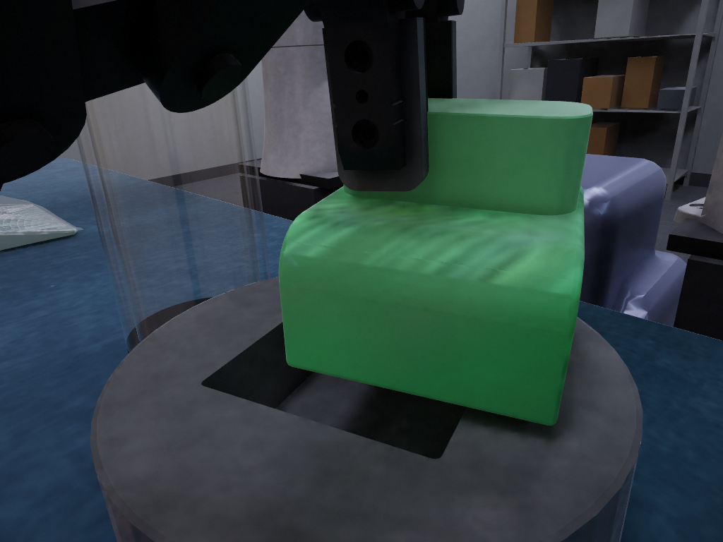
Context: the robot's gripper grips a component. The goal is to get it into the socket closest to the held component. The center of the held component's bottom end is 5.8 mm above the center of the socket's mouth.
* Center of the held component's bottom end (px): (438, 331)
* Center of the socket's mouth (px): (363, 354)
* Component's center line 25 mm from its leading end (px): (442, 249)
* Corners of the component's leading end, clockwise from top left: (367, 272), (563, 301), (555, 430), (284, 368)
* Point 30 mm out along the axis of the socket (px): (359, 255)
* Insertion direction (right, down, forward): [0.04, 0.93, 0.38]
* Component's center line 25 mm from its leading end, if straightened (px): (439, 247)
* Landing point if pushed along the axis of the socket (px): (438, 349)
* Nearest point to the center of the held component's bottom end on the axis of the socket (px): (362, 336)
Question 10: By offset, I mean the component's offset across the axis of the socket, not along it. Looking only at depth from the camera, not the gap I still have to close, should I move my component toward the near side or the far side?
Toward the near side.
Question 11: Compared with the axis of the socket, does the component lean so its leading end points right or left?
Left
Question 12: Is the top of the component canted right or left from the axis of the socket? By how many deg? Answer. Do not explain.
2 deg right
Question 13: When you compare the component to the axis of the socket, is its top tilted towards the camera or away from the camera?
Towards
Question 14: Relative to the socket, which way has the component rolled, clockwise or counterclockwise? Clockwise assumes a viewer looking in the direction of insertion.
Counterclockwise
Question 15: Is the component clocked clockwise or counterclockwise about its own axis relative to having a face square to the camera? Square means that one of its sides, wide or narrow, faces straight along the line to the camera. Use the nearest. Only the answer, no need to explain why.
Clockwise
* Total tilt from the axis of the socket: 3 deg
